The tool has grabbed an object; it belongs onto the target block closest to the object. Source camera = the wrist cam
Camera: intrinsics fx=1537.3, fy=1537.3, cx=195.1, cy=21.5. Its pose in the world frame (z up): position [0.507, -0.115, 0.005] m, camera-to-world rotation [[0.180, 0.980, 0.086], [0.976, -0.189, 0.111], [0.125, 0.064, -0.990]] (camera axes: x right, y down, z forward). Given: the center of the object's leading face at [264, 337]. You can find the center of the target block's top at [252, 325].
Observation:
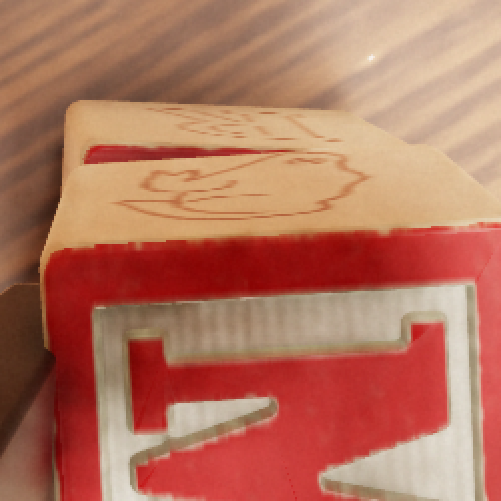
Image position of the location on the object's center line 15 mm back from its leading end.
[279, 396]
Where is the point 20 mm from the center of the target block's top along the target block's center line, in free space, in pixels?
[298, 399]
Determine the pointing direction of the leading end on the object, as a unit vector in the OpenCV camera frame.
[-0.03, -0.07, 1.00]
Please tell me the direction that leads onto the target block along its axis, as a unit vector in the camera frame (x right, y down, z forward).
[-0.13, -0.06, 0.99]
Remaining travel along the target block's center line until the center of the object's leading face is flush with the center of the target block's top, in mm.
4.6 mm
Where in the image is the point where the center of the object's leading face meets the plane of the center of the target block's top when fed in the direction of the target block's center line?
[254, 322]
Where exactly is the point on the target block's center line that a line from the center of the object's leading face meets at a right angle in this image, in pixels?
[261, 340]
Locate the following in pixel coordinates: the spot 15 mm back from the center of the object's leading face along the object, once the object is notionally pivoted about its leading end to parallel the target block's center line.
[300, 394]
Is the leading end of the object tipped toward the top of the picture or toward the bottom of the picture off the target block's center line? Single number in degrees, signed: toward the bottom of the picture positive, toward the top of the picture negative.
0
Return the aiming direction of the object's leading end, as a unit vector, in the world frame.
[0.01, 0.10, -1.00]
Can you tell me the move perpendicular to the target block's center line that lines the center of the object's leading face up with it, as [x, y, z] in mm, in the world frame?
[0.2, -0.3, 0.0]
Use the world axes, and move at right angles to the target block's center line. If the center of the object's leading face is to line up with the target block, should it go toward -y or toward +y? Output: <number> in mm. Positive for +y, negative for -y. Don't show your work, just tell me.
-0.3
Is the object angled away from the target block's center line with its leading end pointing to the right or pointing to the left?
right
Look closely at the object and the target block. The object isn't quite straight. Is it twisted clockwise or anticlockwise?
anticlockwise
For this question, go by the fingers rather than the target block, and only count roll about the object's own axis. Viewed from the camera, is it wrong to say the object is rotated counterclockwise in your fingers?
No
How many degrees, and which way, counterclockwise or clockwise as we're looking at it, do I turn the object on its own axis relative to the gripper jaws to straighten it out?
5 degrees clockwise
